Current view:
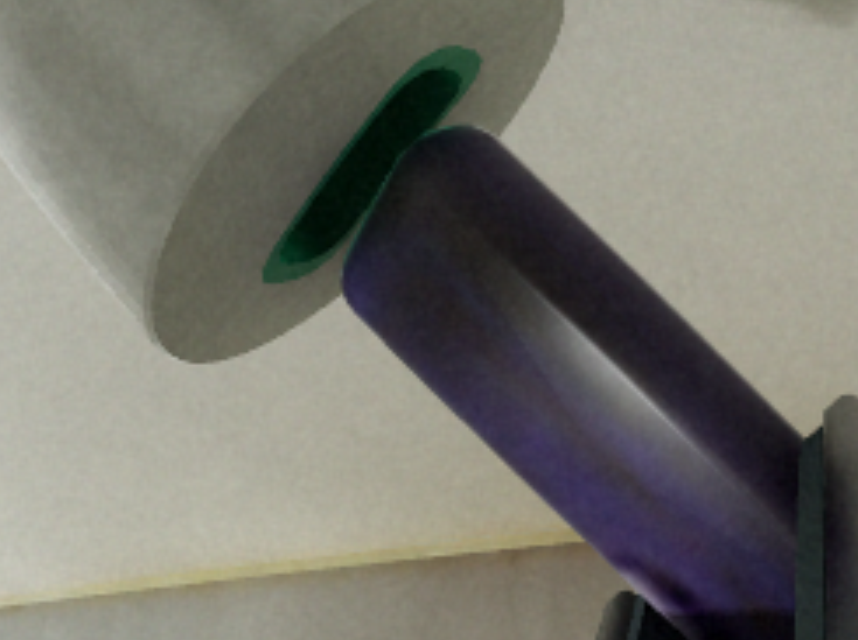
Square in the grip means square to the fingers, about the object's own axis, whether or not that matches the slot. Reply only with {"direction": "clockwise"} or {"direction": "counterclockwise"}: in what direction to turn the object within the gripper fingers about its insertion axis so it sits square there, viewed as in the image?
{"direction": "clockwise"}

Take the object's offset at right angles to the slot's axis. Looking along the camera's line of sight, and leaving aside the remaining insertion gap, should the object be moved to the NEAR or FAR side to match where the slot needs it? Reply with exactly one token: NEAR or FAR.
NEAR

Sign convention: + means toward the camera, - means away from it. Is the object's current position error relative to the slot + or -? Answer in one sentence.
The error is -.

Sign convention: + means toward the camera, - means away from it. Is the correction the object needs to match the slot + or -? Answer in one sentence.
The correction is +.

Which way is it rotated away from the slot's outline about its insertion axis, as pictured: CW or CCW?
CCW

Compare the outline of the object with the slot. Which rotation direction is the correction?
Clockwise

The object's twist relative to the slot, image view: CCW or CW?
CCW
